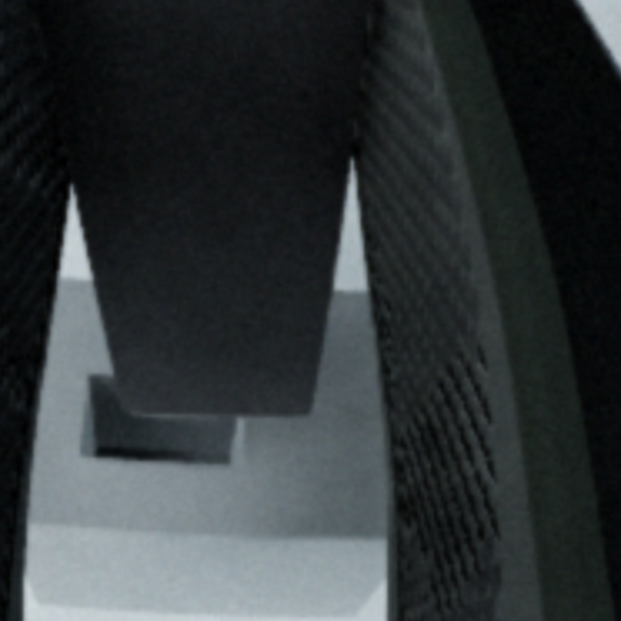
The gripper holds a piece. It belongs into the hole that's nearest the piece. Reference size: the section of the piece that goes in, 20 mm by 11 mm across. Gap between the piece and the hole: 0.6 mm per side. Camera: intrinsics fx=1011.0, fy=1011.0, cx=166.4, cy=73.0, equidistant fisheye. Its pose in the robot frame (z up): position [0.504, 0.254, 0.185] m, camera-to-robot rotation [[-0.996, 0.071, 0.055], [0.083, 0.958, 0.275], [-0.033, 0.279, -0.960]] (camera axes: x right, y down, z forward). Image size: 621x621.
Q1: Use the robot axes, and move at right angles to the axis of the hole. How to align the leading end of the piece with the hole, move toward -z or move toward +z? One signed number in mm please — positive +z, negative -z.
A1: -4.5
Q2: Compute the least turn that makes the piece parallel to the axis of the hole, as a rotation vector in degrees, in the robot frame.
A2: [0, -2, -4]
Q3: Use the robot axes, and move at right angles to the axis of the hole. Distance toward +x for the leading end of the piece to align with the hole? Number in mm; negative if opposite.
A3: 5.9
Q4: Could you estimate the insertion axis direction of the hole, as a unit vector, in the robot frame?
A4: [0.11, 0.86, -0.50]
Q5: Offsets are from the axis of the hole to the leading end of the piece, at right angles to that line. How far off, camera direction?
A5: 4.9 mm too close to the camera.
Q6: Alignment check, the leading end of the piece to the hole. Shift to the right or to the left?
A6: Left
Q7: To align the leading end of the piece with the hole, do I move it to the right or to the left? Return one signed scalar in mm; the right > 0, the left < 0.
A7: -6.5
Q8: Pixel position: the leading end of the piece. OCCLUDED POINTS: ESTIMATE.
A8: (219, 399)
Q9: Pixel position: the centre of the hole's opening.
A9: (164, 419)
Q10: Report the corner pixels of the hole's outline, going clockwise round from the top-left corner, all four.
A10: (87, 374), (245, 382), (244, 465), (79, 456)
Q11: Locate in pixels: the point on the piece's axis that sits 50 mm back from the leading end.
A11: (210, 108)
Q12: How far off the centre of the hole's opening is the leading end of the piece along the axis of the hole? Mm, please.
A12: 17.8 mm
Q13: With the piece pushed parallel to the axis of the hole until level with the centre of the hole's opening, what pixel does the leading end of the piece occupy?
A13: (210, 457)
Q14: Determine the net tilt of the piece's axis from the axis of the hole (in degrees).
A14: 4.3°
